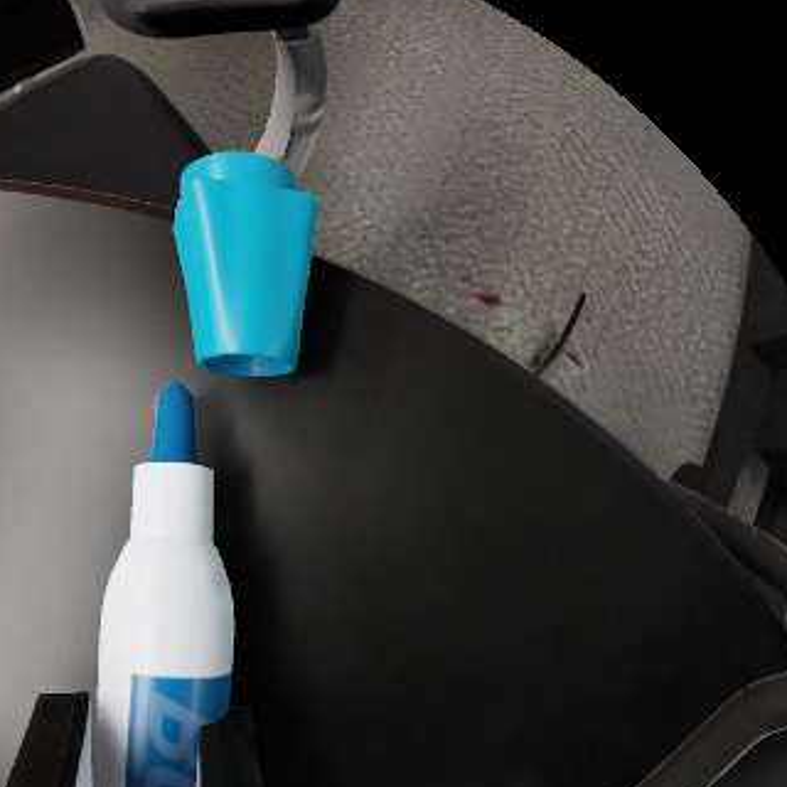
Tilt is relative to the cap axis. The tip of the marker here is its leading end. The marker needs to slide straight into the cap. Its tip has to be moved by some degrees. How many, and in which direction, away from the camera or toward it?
7.2 degrees, toward the camera.
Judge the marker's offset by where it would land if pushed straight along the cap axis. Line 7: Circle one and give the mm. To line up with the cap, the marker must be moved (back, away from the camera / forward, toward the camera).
Forward, toward the camera, 3.5 mm
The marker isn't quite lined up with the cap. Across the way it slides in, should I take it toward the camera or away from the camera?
toward
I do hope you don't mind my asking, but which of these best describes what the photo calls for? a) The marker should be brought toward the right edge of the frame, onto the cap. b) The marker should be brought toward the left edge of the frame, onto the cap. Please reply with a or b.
a
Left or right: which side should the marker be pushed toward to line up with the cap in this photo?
right
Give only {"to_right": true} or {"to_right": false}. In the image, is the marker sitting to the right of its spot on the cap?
{"to_right": false}
